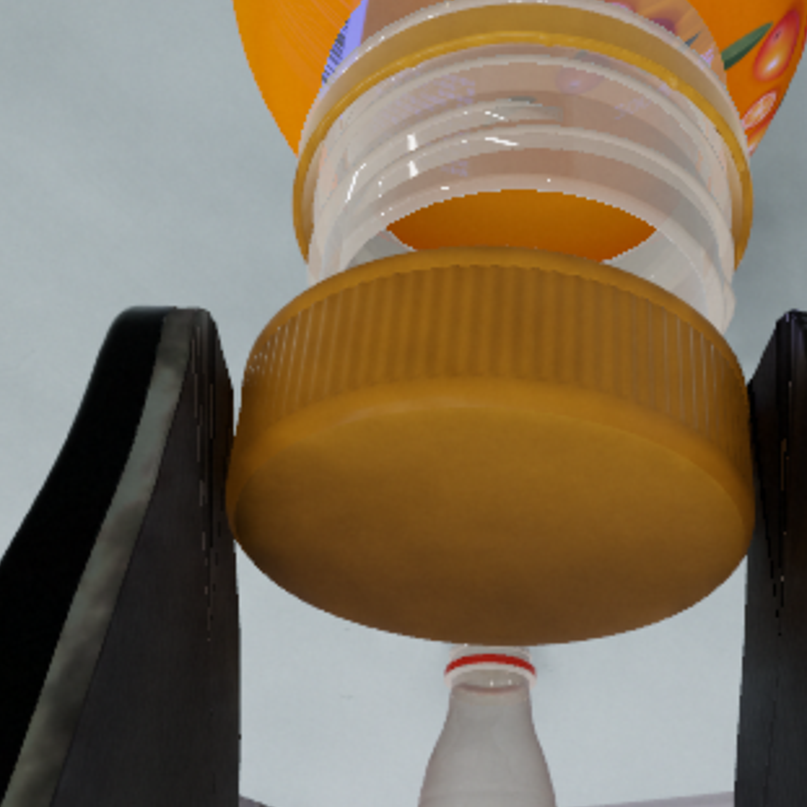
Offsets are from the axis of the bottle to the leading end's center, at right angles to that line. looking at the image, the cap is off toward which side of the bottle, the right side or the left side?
the left side
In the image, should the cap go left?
No
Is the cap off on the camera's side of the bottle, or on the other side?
the other side
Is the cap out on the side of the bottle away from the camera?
Yes
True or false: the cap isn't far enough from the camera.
False
